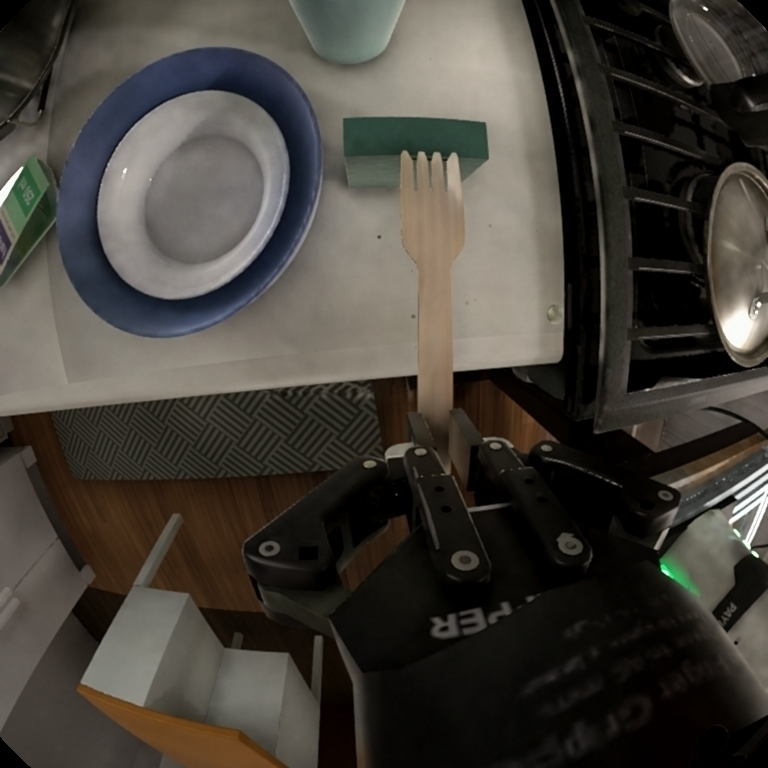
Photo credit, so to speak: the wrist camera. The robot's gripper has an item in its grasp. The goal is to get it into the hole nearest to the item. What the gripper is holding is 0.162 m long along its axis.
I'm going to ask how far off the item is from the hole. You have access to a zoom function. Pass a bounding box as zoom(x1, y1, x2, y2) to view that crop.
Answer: zoom(240, 80, 510, 350)
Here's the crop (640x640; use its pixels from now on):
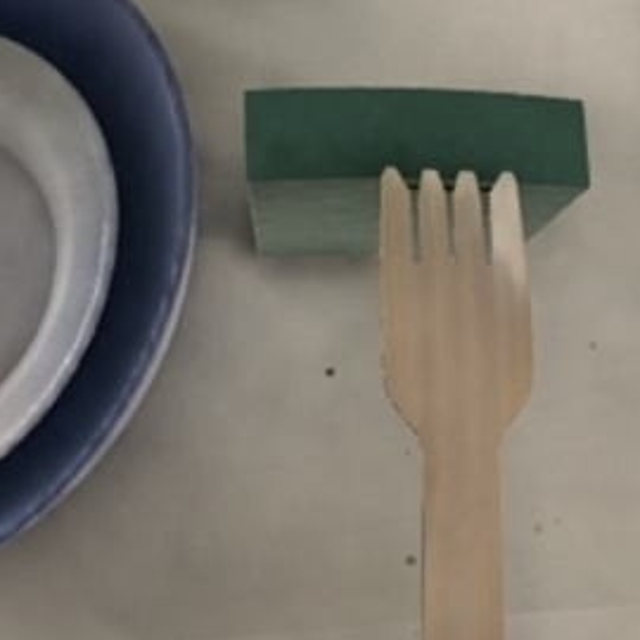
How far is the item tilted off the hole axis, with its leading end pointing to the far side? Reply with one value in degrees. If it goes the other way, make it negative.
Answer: 3
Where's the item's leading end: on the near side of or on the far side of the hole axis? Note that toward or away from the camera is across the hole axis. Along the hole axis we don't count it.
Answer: near side
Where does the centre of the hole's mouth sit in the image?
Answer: (449, 188)
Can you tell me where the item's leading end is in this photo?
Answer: (448, 170)
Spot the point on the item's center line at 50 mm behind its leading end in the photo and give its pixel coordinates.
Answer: (459, 420)
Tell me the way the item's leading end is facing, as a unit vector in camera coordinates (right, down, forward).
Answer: [-0.03, -0.97, -0.25]
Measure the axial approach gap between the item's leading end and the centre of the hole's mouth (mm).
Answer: 2 mm
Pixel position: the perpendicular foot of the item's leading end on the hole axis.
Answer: (449, 196)
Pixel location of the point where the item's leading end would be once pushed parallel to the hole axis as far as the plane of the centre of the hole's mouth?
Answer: (448, 162)
